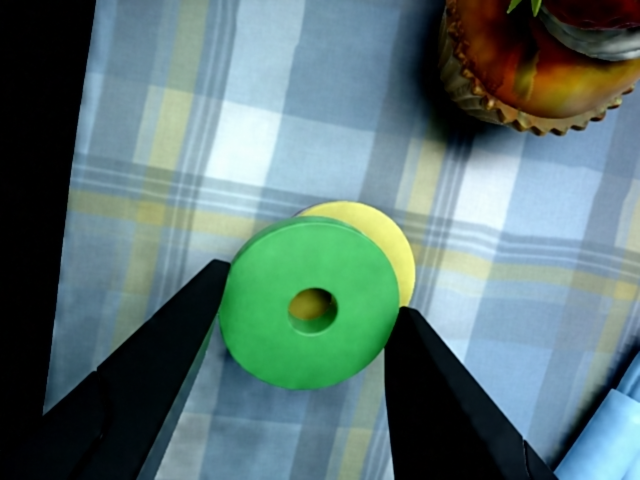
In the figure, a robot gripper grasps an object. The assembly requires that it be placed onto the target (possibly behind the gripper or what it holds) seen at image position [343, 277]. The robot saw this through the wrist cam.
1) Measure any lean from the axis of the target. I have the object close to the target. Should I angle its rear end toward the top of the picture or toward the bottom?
Top

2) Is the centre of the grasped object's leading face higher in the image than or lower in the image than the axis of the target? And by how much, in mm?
lower, 3.2 mm

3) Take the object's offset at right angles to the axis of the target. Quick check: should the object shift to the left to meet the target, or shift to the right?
It should shift to the right.

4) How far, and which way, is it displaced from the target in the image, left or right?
10.8 mm left

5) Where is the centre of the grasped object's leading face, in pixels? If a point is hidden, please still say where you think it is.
[308, 298]

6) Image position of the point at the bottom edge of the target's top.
[342, 350]

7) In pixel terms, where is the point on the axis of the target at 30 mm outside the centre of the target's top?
[368, 307]

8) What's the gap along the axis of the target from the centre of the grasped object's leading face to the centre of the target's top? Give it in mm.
10.1 mm

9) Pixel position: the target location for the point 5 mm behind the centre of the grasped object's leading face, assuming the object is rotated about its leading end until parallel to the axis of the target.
[310, 303]

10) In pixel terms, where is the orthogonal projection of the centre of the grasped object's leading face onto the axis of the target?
[349, 285]

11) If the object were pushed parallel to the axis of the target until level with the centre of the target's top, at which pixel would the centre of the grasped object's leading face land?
[306, 288]

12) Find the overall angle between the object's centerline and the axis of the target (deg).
10°

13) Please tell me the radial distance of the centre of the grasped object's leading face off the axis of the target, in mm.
11.2 mm
